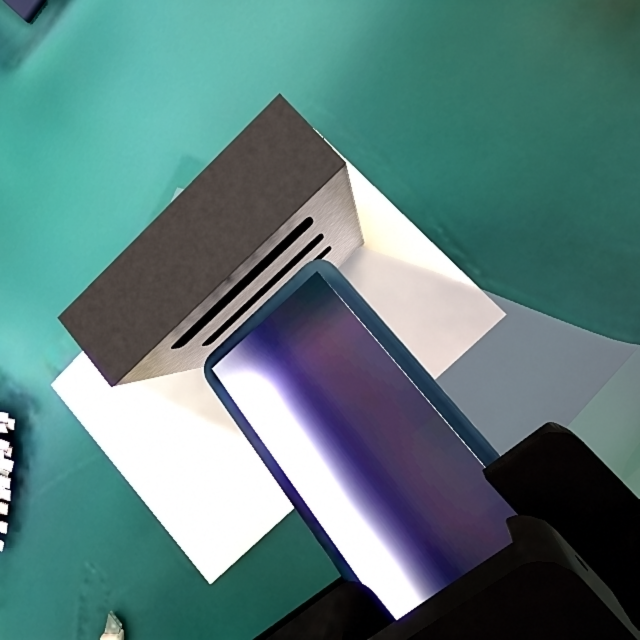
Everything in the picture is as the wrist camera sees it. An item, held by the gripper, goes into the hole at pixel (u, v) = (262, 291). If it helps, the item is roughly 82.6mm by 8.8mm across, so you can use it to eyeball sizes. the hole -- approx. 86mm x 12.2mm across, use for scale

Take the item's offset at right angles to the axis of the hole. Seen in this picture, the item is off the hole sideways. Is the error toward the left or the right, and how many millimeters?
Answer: Toward the left, 7.9 mm
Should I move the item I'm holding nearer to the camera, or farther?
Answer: I should move it farther.
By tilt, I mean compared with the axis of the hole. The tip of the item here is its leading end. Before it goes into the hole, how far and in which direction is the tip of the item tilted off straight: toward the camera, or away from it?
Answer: 6.6° away from the camera
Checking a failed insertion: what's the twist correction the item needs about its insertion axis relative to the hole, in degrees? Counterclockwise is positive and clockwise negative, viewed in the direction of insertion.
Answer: -3.8°
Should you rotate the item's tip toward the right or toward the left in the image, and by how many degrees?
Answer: Toward the left, 2.6°
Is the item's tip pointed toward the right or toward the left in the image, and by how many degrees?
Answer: Toward the right, 2.6°
